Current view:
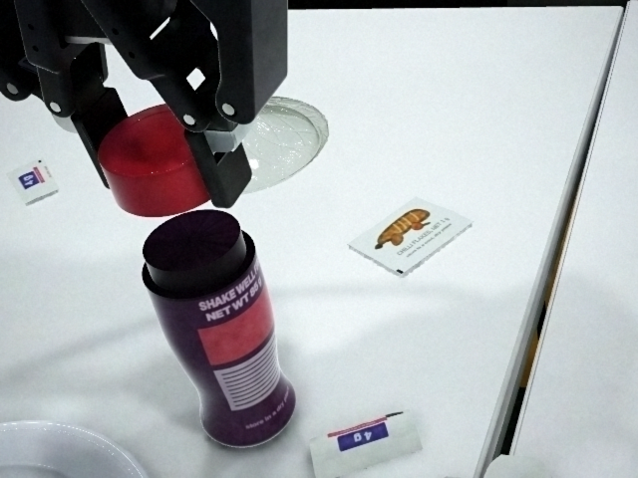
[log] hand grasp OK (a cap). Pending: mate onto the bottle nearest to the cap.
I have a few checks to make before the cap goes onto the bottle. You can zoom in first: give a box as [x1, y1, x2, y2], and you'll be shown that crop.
[90, 120, 310, 340]
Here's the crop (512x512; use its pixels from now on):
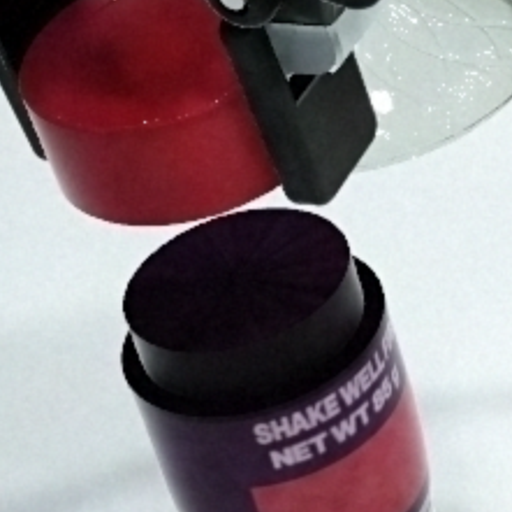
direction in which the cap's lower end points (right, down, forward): [0.19, 0.75, 0.63]
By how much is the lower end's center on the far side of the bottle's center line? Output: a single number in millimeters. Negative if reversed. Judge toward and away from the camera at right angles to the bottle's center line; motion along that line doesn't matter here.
-3.7
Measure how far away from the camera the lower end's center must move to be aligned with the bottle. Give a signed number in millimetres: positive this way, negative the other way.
3.7
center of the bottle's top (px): (236, 277)
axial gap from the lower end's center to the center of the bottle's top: 32.7 mm
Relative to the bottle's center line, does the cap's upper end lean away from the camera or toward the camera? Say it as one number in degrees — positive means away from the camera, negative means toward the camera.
-3
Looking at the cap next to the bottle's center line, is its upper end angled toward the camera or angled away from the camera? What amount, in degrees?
3° toward
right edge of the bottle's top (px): (348, 239)
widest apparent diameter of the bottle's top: 233 px
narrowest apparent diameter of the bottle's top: 131 px
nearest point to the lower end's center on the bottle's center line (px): (185, 126)
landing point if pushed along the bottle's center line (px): (248, 285)
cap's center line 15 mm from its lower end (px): (171, 61)
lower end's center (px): (198, 133)
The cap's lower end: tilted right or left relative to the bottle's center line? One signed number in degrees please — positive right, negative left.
1
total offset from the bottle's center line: 4.1 mm
